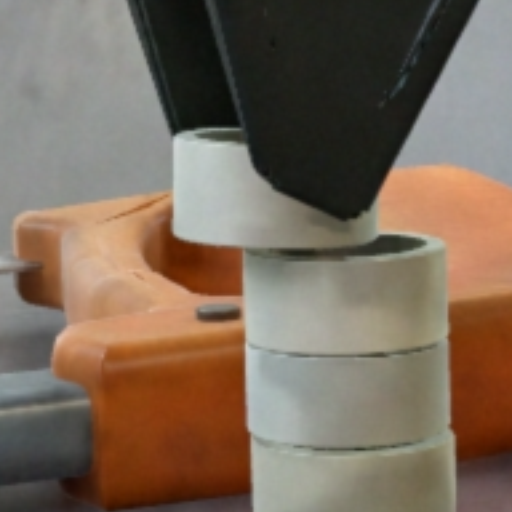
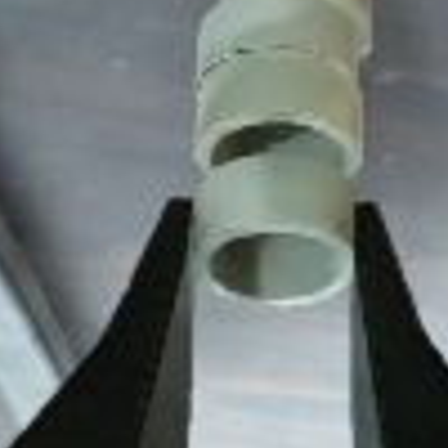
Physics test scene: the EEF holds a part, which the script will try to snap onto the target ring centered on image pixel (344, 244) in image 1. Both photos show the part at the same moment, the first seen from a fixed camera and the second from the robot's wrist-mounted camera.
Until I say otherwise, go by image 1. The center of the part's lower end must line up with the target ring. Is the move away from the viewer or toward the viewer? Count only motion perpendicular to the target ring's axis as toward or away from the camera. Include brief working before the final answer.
Image 1: leading end at (275, 236), target ring at (344, 244)
Image 2: leading end at (277, 198), target ring at (278, 159)
Let g be the gap along the axis, d the offset away from image 1's camera, and s the offset to the right in image 1
s ≈ -7.2 mm
In image 1 it looks 1.0 mm out along the axis: 0.99 g + 0.15 d = 1.0
In image 2 it looks -0.1 mm across the axis (right is positive): -0.94 d + 0.33 s = -0.1
Solving: g = 1.4 mm, d = -2.4 mm
So: Away

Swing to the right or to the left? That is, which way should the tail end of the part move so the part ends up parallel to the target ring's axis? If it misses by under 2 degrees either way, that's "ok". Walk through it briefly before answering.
Leading end at (275, 236)
10 mm back along its center line: (277, 140)
If it were straight, that would be at (272, 140)
The difference has a component of 4.4 px to the right
At about 9.74 px/mm, that's 4.4 / 9.74 = 0.5 mm
Its tail end leans asin(0.5 / 10) = 3° that way, so its leading end points to the left
So: Left

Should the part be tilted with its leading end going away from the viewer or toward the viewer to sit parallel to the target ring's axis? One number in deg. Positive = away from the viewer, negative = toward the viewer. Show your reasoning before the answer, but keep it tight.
If it were straight, the part would be seen about 82° from end-on
It's seen about 83° from end-on
Its tail end leans 83 - 82 = 1° away from the viewer, so its leading end points toward the viewer
So: 1

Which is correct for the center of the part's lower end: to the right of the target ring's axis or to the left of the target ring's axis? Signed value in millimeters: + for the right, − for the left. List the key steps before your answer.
Leading end at (275, 236), target ring at (344, 244)
Gap along the axis ≈ 1.3 mm
Pushed straight on, it lands at (275, 249)
Its miss has a component of 69.3 px to the left
Scale that way ≈ 9.66 px/mm
Offset = 69.3 / 9.66 = 7.2 mm
So: -7.2
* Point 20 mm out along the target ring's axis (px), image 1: (340, 52)
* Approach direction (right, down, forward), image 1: [0.03, 0.99, 0.15]
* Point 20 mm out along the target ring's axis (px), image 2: (276, 303)
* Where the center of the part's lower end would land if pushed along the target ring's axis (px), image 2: (277, 190)

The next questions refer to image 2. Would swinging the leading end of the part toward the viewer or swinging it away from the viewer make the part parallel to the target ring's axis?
Toward
